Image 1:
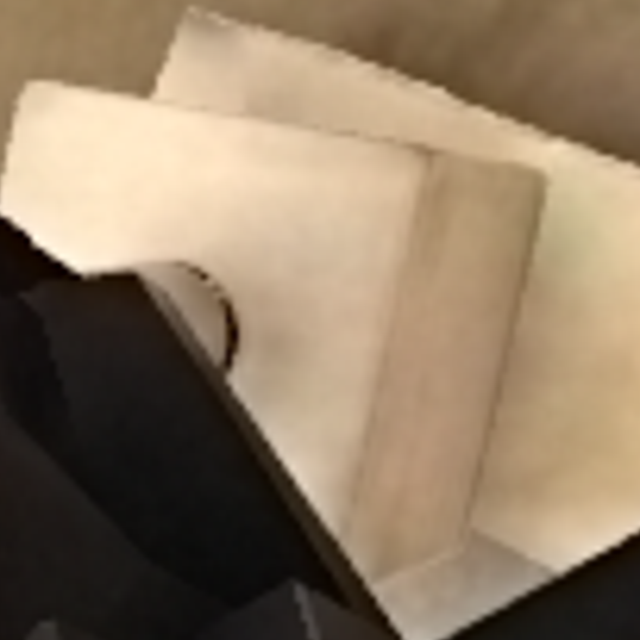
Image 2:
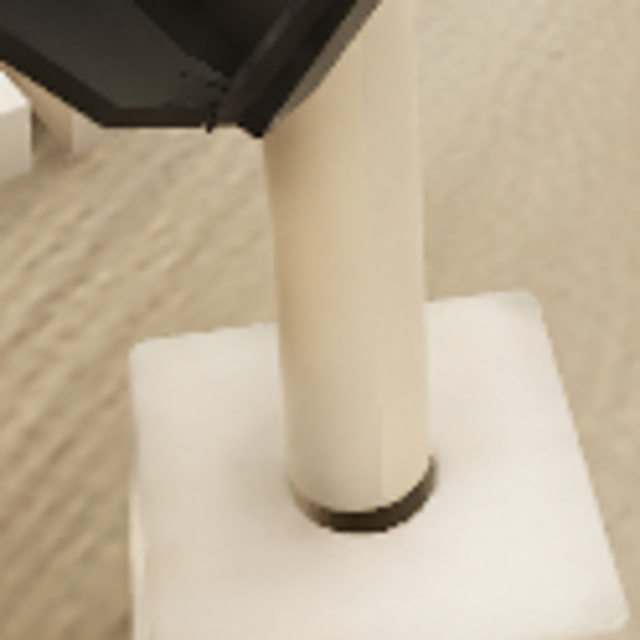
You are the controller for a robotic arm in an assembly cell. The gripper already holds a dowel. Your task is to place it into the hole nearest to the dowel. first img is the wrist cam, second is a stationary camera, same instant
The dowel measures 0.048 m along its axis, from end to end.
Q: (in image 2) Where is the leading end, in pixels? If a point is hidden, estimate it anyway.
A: (360, 459)

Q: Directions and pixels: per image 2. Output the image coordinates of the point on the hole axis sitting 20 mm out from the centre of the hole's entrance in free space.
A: (375, 243)

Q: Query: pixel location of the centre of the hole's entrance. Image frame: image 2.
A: (362, 472)

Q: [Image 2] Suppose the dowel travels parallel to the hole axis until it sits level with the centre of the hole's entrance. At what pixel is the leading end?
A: (359, 477)

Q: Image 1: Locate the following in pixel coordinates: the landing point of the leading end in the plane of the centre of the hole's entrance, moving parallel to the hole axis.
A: (172, 331)

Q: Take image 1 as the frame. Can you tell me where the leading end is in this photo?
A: (161, 332)

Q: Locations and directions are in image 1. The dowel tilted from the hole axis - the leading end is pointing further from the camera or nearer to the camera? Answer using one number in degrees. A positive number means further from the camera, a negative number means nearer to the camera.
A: 3

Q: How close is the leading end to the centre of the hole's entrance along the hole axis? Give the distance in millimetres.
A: 2 mm

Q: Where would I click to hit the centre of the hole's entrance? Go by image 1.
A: (167, 336)

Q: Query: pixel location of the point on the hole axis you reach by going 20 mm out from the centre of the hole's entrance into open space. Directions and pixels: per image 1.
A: (15, 343)

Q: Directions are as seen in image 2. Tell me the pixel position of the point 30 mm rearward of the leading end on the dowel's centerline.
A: (337, 90)

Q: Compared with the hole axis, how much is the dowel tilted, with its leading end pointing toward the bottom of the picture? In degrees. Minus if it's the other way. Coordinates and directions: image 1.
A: -4

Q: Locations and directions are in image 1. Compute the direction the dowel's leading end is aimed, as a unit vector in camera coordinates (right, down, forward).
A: [0.45, -0.08, 0.89]

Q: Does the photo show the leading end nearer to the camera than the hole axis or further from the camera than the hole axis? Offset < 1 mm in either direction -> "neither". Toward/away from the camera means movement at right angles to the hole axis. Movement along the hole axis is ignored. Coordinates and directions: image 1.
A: neither

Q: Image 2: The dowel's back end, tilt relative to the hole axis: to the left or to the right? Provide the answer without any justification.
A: Left
